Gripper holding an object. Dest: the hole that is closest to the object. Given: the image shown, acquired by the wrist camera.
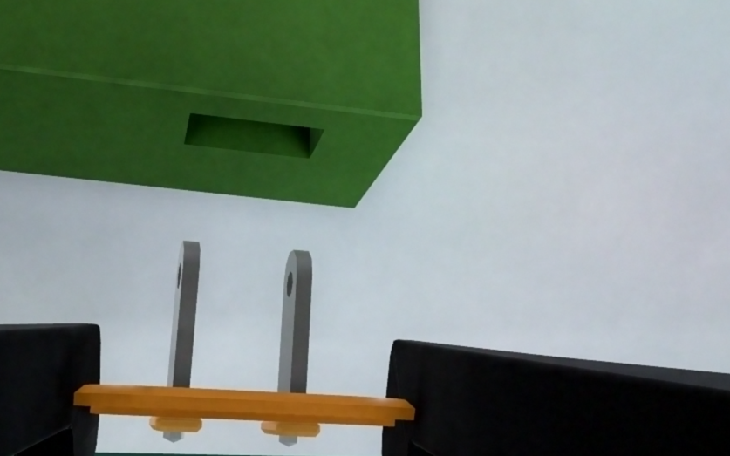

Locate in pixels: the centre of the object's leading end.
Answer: (245, 247)
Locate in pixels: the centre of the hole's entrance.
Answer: (252, 136)
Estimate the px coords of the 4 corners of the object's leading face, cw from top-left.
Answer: (184, 237), (312, 247), (301, 255), (178, 246)
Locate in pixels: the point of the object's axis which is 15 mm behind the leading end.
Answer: (238, 385)
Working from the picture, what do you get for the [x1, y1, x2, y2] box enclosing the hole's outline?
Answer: [183, 113, 325, 158]
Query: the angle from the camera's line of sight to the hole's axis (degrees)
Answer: 64
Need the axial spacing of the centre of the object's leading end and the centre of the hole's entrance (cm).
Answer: 1.9
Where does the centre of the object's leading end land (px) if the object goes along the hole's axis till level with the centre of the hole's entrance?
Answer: (253, 98)
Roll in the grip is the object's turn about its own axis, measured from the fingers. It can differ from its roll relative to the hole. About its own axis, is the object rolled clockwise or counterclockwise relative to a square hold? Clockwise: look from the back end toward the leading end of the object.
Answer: clockwise
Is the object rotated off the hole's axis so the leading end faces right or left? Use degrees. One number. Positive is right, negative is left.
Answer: 0
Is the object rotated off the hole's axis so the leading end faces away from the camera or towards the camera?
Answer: towards
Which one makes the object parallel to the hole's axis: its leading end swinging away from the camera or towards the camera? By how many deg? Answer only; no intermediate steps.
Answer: 8° away
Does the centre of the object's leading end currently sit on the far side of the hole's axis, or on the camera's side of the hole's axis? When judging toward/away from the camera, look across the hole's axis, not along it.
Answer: camera's side
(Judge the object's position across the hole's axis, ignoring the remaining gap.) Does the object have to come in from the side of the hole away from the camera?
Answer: No
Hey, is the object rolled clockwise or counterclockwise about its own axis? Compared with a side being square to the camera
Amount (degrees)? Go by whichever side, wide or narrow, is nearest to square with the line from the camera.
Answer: 10° clockwise
